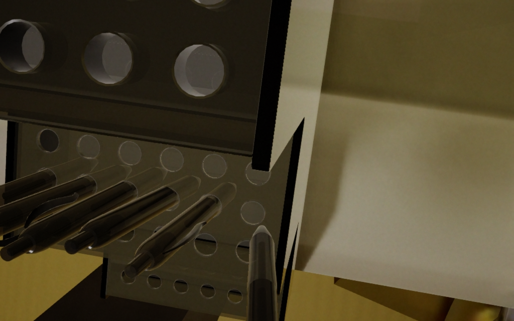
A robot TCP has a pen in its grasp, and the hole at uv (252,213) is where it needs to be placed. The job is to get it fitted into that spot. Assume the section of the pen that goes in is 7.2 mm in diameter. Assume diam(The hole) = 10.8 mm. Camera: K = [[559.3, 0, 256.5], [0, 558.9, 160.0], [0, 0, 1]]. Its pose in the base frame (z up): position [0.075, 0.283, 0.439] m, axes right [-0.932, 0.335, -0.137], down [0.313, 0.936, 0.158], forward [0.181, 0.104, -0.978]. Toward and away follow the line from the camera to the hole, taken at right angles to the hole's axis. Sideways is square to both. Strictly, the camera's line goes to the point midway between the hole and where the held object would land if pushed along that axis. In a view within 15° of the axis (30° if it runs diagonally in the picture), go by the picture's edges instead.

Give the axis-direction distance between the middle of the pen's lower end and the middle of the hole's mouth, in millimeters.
6 mm

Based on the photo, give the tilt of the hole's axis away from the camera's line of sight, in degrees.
17°

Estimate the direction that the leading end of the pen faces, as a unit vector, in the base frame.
[0.07, -0.18, -0.98]

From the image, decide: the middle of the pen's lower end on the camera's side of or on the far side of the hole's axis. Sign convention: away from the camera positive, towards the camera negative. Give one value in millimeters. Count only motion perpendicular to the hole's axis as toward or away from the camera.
2

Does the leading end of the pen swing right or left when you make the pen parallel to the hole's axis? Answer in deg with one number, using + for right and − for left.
10

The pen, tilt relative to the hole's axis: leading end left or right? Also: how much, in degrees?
Left, 10°

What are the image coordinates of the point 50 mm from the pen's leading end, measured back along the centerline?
[262, 284]

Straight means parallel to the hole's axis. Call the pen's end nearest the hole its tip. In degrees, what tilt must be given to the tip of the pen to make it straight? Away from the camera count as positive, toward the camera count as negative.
+4°

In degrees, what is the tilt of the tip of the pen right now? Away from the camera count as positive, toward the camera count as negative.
-4°

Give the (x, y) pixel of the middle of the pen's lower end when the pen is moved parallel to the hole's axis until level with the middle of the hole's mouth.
[263, 224]

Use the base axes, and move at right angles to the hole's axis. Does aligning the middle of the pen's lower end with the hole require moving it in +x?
Yes

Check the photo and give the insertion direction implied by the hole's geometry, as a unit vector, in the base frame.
[0.00, 0.00, -1.00]

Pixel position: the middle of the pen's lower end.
[261, 228]

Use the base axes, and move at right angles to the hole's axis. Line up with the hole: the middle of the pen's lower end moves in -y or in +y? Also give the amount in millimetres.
-y, 7 mm

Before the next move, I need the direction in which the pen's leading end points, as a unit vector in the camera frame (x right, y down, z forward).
[0.01, -0.30, 0.95]

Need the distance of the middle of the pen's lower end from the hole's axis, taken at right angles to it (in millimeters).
7 mm
